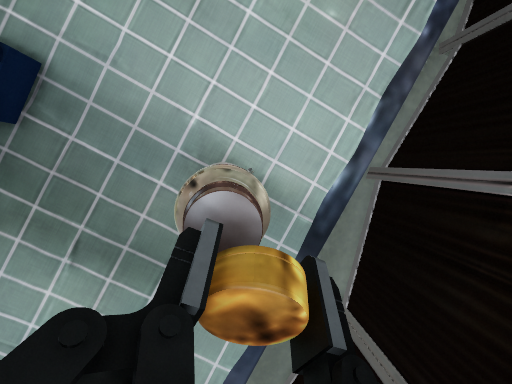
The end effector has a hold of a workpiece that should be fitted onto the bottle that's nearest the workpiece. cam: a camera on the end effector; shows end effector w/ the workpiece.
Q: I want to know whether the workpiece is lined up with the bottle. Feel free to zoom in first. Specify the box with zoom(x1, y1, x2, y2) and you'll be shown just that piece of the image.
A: zoom(120, 90, 380, 350)
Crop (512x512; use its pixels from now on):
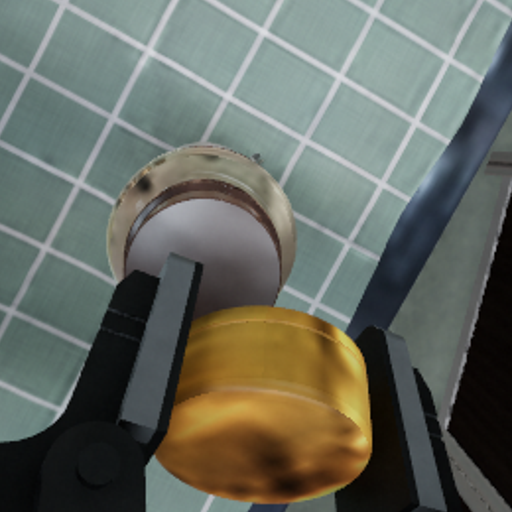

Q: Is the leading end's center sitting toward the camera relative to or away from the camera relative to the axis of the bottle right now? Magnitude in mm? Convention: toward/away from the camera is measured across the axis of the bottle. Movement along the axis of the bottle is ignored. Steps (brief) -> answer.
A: Leading end at [264, 373], bottle at [203, 275]
Gap along the axis ≈ 13.5 mm
Pushed straight on, it lands at [257, 346]
Its miss has a component of 78.1 px away from the camera
Scale that way ≈ 4.39 px/mm
Offset = 78.1 / 4.39 = 17.8 mm
Answer: Away, 17.8 mm

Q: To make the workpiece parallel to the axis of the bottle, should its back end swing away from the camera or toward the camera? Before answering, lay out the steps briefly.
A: Leading end at [264, 373]
10 mm back along its center line: [261, 420]
If it were straight, that would be at [269, 397]
The difference has a component of 25.3 px away from the camera
At about 5.23 px/mm, that's 25.3 / 5.23 = 4.8 mm
Its back end leans asin(4.8 / 10) = 29° that way, so its leading end points toward the camera
Answer: Toward

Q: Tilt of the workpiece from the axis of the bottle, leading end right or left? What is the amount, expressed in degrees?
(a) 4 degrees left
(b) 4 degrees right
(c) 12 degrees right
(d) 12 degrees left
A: c
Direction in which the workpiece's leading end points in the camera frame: [0.05, -0.60, 0.80]
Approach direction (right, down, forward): [-0.11, -0.11, 0.99]
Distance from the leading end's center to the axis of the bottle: 20.3 mm
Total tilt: 32 degrees
